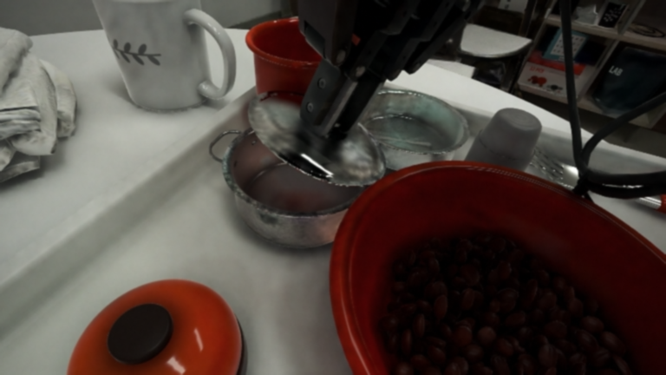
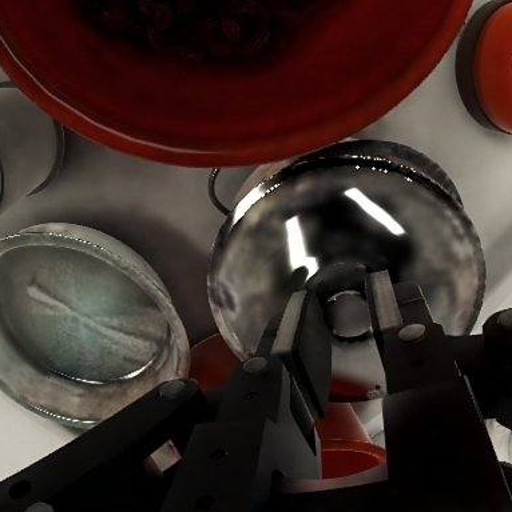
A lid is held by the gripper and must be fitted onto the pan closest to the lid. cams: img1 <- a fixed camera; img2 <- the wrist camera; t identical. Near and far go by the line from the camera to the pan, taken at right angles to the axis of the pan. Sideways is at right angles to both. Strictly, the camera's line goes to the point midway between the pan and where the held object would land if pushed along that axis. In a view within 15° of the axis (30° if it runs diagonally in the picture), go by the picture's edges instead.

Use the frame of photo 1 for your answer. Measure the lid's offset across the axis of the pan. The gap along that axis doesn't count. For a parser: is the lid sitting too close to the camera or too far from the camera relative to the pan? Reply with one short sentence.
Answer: It is too far from the camera.
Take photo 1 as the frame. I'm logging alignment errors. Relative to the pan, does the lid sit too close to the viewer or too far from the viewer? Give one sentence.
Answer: It sits too far from the viewer.
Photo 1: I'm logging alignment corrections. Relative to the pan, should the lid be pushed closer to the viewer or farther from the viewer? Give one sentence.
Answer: It should be pushed closer to the viewer.
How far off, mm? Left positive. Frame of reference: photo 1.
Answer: -11.1 mm
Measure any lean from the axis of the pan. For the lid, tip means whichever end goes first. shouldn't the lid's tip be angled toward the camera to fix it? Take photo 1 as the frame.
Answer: no
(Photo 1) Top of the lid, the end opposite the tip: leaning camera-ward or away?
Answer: Away
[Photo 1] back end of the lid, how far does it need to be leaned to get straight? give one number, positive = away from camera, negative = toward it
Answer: -4°
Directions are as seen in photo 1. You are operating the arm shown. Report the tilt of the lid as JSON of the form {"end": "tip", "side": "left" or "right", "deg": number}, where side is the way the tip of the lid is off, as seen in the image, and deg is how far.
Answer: {"end": "tip", "side": "left", "deg": 20}
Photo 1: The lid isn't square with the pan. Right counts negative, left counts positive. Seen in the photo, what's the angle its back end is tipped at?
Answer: -20°
